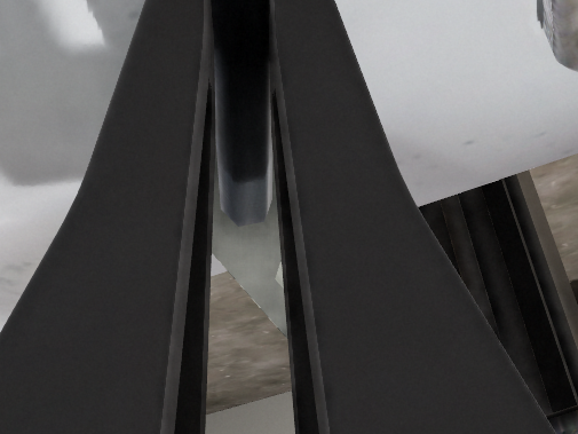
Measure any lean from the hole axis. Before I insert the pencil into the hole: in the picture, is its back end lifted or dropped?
Lifted

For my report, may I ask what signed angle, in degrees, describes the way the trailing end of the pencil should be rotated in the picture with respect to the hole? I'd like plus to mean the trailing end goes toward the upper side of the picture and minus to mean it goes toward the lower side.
-37°

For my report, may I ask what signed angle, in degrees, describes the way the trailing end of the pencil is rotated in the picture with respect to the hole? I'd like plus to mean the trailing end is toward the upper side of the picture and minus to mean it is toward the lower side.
+37°

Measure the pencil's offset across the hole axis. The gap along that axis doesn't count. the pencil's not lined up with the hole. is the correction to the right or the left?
to the right

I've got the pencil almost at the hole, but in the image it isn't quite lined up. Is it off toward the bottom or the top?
top
